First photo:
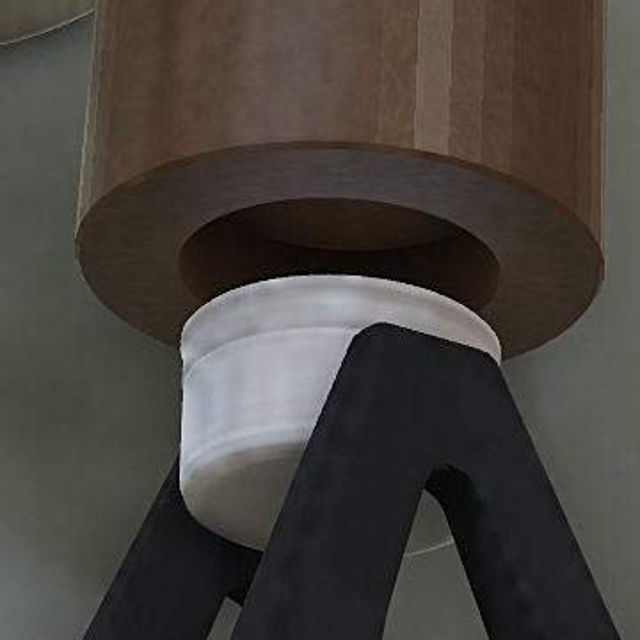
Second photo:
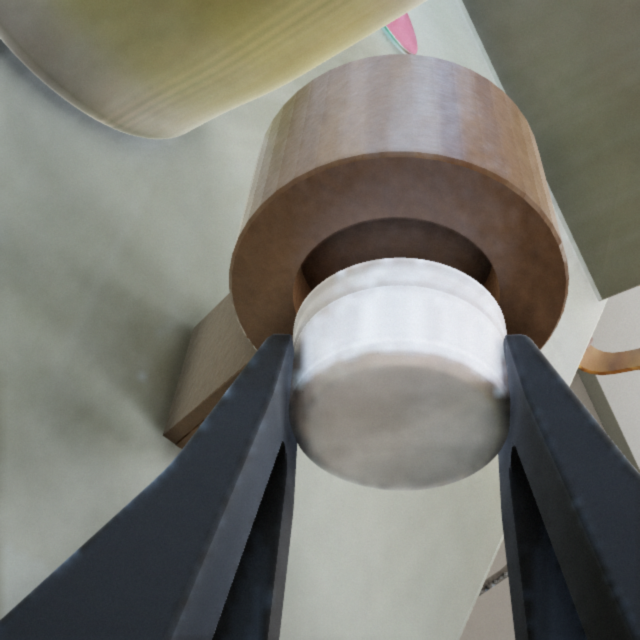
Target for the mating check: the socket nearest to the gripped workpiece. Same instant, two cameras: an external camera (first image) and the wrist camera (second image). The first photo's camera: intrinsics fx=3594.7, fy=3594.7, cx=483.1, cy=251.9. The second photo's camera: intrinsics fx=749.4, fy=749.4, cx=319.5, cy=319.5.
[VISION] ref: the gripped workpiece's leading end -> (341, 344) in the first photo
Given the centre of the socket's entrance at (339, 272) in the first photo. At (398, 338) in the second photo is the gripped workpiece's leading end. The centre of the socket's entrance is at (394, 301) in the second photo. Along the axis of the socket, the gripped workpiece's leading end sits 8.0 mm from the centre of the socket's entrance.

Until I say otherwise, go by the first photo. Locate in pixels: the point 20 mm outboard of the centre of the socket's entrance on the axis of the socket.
(330, 457)
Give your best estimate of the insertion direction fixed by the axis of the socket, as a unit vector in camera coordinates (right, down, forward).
[0.03, -0.89, 0.45]
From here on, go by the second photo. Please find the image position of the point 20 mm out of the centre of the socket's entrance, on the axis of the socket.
(394, 398)
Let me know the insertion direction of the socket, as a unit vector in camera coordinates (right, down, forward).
[0.08, -0.68, 0.73]
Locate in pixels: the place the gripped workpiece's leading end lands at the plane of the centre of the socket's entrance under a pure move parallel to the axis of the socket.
(398, 302)
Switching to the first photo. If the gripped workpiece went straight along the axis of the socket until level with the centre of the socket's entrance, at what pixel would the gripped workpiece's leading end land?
(344, 271)
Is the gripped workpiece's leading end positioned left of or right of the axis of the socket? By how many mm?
Right, 0.5 mm
